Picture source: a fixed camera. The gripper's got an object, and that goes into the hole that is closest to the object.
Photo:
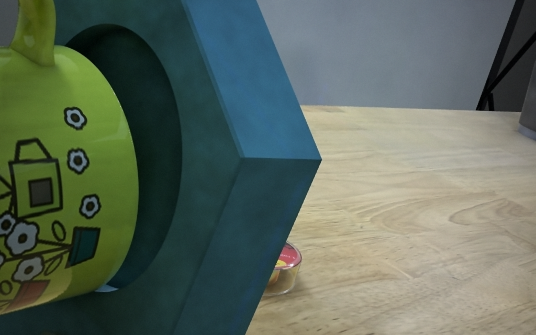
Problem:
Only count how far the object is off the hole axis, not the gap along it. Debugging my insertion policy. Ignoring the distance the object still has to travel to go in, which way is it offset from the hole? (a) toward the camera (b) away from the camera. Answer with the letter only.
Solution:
b
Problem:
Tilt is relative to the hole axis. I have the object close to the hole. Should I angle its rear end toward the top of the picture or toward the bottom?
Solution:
Top
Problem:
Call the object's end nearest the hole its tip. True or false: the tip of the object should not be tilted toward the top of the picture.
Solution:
True
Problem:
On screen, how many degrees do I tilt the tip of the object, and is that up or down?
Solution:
8°, down
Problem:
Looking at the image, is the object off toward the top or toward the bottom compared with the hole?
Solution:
It's off toward the bottom of the image.
